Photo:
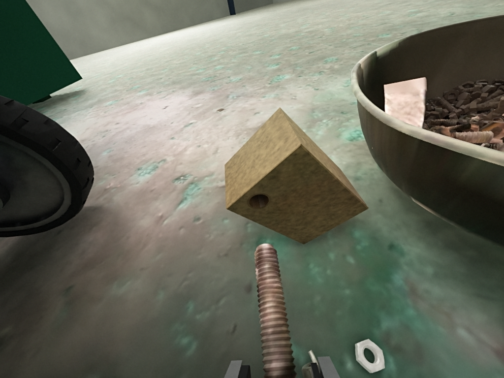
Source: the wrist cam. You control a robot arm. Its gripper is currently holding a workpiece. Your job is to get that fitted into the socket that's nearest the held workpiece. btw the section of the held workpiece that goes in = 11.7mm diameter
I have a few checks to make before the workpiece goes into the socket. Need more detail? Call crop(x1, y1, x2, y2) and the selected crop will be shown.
crop(140, 130, 350, 340)
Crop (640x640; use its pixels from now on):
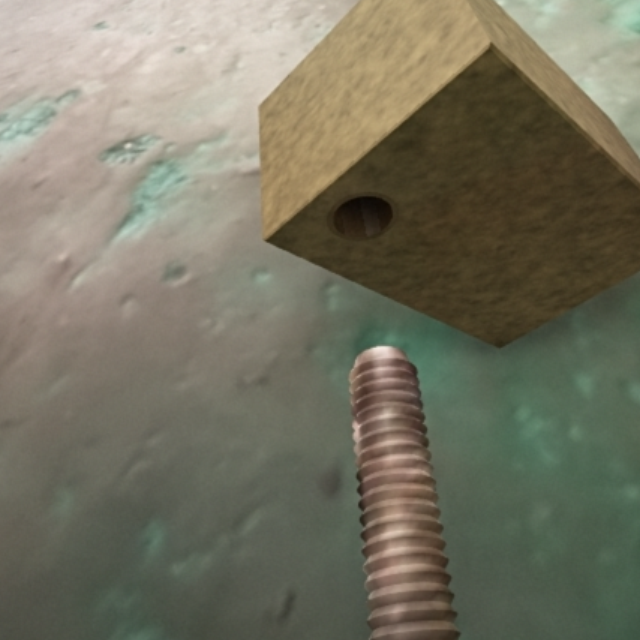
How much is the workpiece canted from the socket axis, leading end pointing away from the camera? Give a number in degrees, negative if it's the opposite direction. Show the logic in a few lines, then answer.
If it were straight, the workpiece would be seen about 63° from end-on
It's seen about 62° from end-on
Its back end leans 63 - 62 = 1° nearer to the camera, so its leading end points further from the camera
Answer: 1
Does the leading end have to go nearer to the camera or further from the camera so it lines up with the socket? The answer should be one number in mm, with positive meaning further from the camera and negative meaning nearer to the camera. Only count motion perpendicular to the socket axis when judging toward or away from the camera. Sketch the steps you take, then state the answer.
Leading end at (381, 359), socket at (362, 217)
Gap along the axis ≈ 29.5 mm
Pushed straight in, it lands at (357, 230)
Its miss has a component of 11.4 px further from the camera
Scale that way ≈ 3.13 px/mm
Offset = 11.4 / 3.13 = 3.6 mm
Answer: -3.6
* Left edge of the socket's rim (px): (332, 223)
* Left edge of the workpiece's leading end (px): (353, 363)
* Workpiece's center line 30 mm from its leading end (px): (405, 563)
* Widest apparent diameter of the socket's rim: 62 px
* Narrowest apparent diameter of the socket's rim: 40 px
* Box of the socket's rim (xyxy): [332, 196, 393, 237]
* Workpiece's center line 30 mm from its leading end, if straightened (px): (418, 562)
